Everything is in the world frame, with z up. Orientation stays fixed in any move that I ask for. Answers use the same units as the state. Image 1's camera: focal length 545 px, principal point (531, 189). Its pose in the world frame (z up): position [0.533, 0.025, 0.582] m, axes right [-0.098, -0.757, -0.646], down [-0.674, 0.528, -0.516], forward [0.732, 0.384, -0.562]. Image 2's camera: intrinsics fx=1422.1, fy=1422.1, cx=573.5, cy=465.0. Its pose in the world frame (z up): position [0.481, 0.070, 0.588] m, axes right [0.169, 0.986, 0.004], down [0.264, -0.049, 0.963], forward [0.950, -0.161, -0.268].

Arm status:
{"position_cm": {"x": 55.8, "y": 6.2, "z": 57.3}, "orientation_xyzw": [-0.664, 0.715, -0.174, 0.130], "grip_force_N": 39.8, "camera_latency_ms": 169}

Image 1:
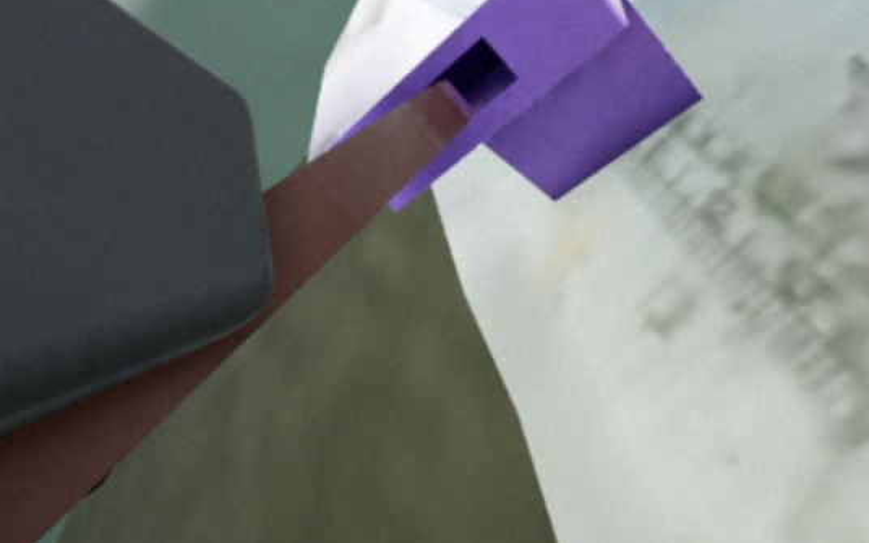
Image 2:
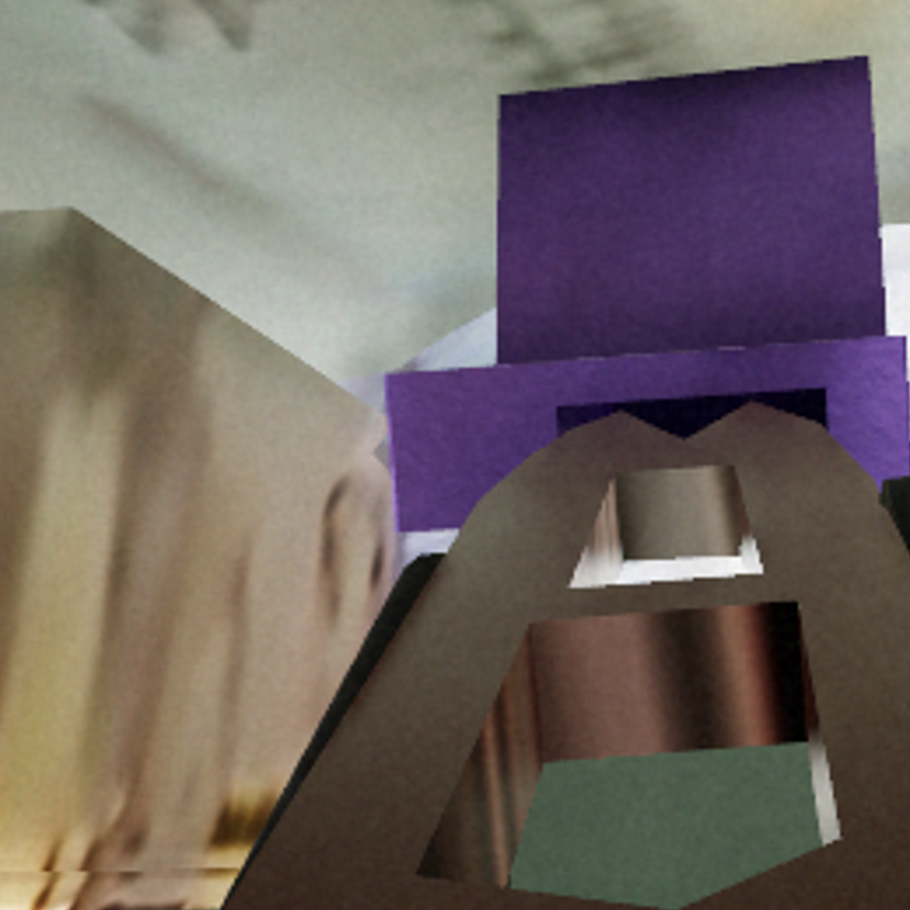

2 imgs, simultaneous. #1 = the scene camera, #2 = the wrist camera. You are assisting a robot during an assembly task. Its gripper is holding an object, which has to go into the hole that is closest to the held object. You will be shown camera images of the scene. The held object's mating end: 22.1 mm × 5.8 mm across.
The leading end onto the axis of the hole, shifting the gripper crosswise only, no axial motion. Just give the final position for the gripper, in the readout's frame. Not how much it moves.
{"x": 55.8, "y": 6.2, "z": 57.3}
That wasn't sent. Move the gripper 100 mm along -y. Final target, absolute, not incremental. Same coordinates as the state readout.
{"x": 55.8, "y": -3.8, "z": 57.3}
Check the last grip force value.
39.8 N
